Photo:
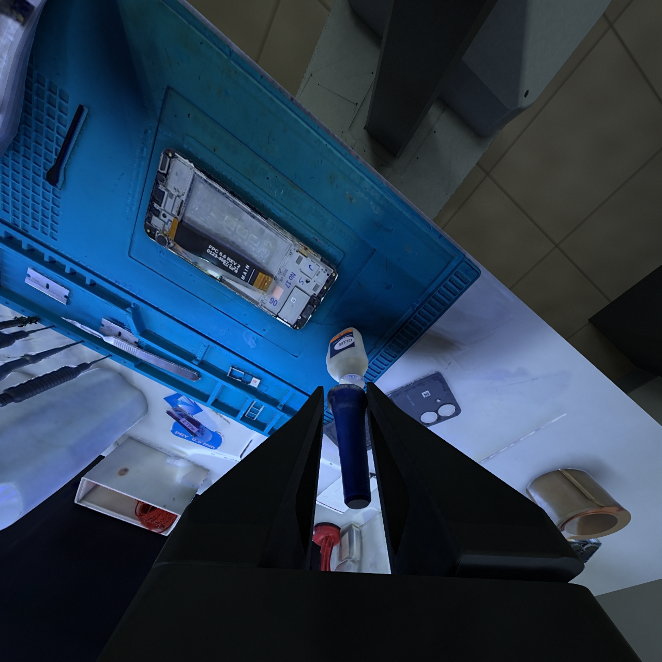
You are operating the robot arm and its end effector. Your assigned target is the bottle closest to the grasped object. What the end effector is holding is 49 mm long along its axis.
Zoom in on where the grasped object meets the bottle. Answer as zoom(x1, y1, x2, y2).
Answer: zoom(210, 290, 480, 560)
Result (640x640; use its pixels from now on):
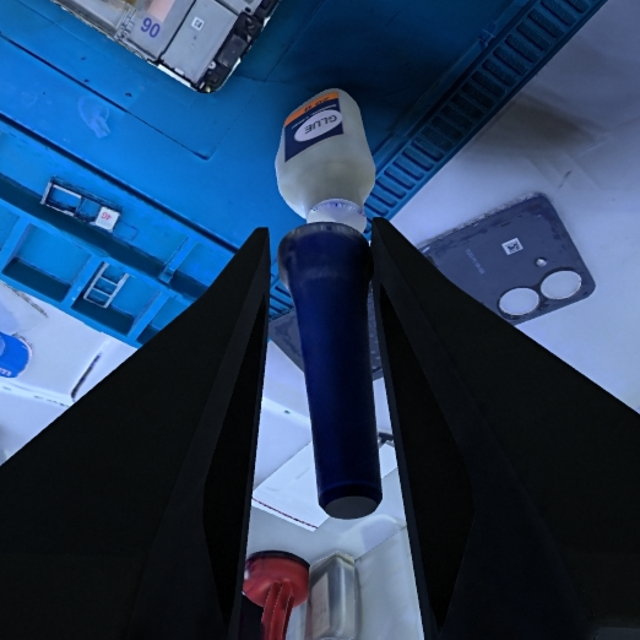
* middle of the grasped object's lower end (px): (323, 252)
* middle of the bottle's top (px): (336, 222)
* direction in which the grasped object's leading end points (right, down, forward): [-0.02, -0.48, 0.88]
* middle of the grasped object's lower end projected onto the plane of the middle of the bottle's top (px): (321, 195)
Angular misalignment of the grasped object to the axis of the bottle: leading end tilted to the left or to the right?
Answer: left
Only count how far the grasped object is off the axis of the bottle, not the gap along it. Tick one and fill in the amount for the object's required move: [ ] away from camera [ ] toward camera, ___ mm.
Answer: Away from camera, 10.0 mm
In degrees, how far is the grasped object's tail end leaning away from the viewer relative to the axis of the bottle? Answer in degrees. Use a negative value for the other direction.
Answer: 6
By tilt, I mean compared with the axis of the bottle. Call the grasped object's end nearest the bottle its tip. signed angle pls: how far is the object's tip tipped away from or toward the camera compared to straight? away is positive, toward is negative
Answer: -6°
